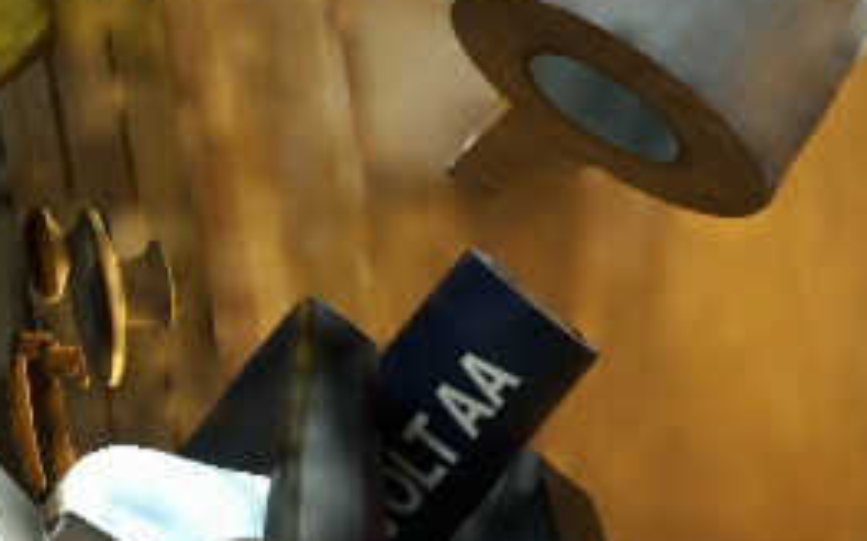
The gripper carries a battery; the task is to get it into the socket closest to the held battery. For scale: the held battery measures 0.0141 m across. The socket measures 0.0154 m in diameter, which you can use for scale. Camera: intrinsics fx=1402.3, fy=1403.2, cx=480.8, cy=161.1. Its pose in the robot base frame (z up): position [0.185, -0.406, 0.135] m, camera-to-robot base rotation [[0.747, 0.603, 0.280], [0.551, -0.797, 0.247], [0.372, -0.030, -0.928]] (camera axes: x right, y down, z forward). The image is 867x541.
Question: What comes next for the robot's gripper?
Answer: Tilt the battery's rear end 6° to the right and 15° toward the viewer, pivoting on its leading end. Move the battery 4.2 mm to the left and 5.4 mm away from the viewer. Then guide it straight in.
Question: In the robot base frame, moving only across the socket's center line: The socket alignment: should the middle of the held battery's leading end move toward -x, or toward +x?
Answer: -x
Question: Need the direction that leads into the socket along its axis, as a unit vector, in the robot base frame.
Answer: [0.00, 1.00, 0.00]
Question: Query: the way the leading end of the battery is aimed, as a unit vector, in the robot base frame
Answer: [0.00, 0.96, 0.28]
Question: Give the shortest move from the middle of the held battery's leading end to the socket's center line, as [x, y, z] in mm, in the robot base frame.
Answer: [-2.0, 0.0, -6.6]
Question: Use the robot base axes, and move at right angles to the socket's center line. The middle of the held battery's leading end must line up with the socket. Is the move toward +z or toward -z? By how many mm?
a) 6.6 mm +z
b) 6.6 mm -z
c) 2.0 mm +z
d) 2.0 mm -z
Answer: b
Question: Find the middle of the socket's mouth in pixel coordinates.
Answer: [603, 108]
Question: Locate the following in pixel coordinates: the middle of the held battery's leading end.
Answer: [536, 297]
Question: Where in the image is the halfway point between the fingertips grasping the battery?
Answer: [382, 485]
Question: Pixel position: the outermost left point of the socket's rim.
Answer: [531, 61]
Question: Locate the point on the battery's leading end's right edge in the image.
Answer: [603, 352]
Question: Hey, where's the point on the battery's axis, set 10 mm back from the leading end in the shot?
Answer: [459, 391]
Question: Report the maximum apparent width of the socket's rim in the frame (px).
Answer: 172
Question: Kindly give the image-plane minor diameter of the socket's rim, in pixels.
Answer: 56
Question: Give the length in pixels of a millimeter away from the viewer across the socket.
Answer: 3.6
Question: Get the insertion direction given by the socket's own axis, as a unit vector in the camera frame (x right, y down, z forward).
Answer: [0.55, -0.80, 0.25]
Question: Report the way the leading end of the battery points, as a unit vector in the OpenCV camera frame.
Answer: [0.63, -0.77, -0.02]
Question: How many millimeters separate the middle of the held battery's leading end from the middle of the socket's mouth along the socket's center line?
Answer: 18.6 mm
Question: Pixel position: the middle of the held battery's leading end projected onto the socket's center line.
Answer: [488, 279]
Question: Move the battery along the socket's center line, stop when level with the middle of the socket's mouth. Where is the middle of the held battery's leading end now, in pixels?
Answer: [654, 118]
